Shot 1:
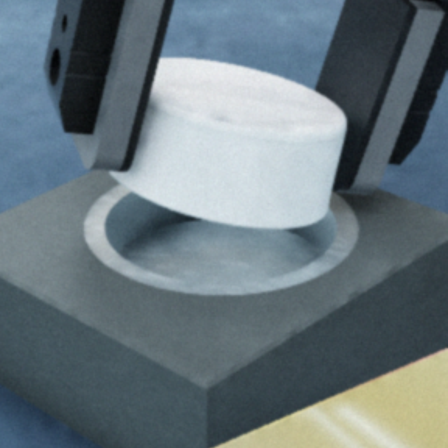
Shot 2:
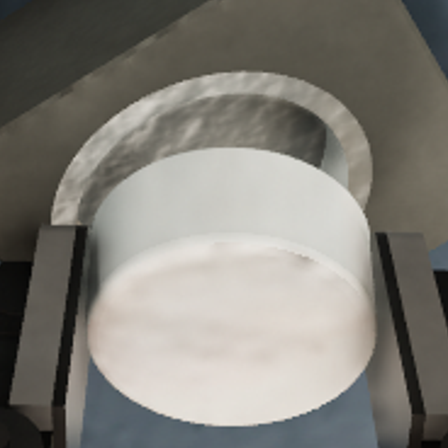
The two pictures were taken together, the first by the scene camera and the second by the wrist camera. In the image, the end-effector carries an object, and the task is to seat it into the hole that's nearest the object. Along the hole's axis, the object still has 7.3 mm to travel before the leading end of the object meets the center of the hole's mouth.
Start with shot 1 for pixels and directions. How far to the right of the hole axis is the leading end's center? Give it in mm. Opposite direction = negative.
-0.8
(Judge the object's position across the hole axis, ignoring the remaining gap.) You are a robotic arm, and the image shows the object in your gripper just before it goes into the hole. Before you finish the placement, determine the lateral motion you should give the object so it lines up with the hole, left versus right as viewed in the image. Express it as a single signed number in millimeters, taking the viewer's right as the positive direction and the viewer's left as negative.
+0.8 mm
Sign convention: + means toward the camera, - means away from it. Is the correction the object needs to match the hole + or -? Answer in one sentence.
The correction is +.
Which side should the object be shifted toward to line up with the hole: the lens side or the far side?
the lens side
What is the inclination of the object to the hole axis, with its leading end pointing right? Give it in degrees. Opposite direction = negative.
-12.8
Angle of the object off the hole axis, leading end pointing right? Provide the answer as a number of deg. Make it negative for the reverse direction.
-12.8
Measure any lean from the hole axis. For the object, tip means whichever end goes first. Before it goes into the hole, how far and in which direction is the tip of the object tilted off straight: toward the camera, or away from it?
8.1° toward the camera
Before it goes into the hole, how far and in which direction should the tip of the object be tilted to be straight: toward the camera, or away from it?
8.1° away from the camera
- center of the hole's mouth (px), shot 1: (219, 223)
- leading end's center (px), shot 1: (215, 183)
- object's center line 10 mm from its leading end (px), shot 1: (227, 130)
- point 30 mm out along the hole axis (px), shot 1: (219, 68)
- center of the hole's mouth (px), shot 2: (214, 205)
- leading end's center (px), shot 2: (229, 247)
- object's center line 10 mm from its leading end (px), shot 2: (229, 301)
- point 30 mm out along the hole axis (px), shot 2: (273, 355)
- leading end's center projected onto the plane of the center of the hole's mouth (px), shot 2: (216, 214)
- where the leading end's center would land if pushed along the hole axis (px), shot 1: (215, 219)
